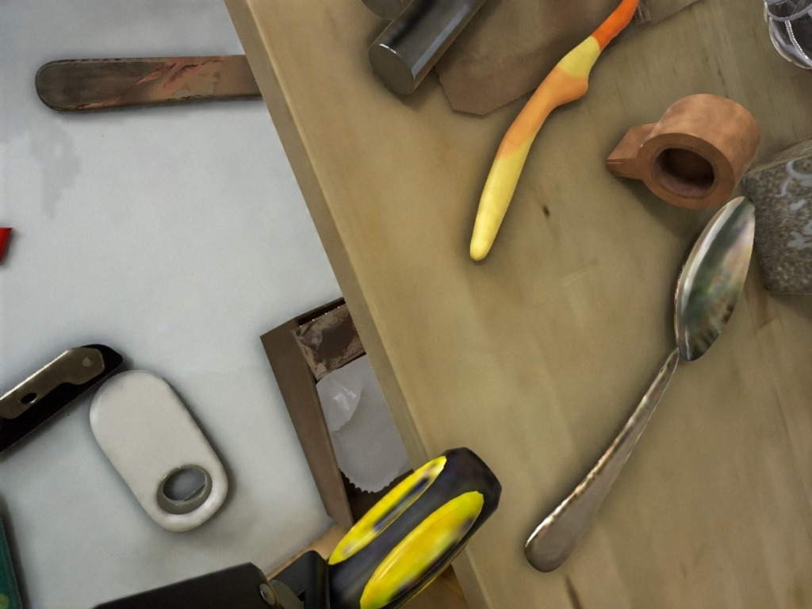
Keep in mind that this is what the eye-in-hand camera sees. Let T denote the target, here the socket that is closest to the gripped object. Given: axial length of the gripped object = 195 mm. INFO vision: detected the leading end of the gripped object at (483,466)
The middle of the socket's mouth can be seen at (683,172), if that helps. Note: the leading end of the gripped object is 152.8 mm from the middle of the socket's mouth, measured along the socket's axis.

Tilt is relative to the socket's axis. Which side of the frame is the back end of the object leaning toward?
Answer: Left
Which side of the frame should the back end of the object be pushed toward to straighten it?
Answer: Right
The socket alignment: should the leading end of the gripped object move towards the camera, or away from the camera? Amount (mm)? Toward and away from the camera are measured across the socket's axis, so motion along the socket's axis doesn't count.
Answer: 9.8 mm away
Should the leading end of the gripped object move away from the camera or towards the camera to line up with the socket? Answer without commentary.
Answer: Away
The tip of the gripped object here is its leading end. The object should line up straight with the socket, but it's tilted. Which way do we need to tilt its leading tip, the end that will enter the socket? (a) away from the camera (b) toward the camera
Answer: b
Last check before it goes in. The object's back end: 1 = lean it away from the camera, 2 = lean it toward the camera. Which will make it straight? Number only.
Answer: 1
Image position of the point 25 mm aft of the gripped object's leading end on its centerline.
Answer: (426,521)
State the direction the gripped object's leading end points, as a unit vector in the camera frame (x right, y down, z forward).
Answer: [0.75, -0.59, 0.29]
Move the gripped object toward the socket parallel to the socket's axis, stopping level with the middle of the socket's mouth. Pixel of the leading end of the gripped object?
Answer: (694,158)
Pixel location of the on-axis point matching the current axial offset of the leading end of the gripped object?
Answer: (479,470)
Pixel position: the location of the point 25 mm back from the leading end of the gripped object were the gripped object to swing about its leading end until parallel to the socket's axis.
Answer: (438,533)
